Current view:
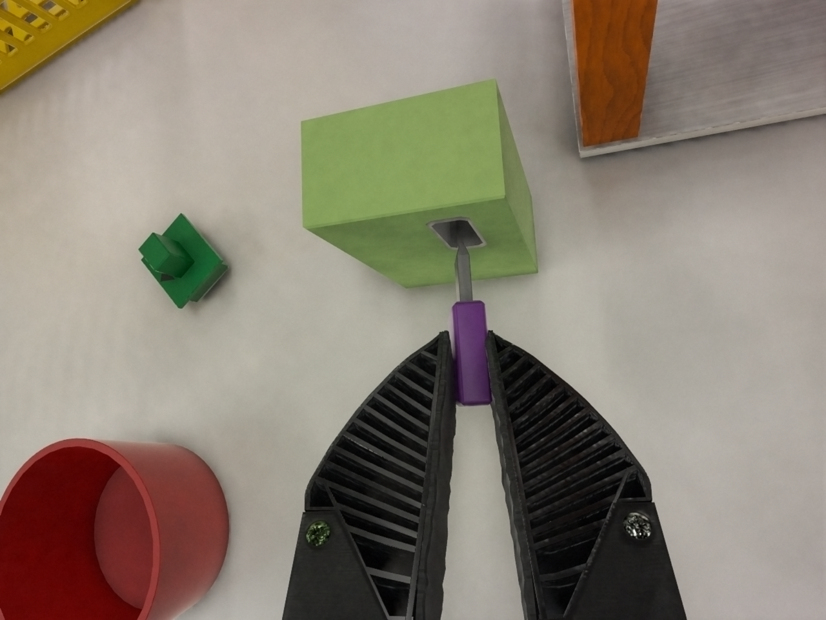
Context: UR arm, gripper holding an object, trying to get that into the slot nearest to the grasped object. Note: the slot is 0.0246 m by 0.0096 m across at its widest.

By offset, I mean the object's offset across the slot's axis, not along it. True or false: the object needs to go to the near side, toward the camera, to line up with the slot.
True
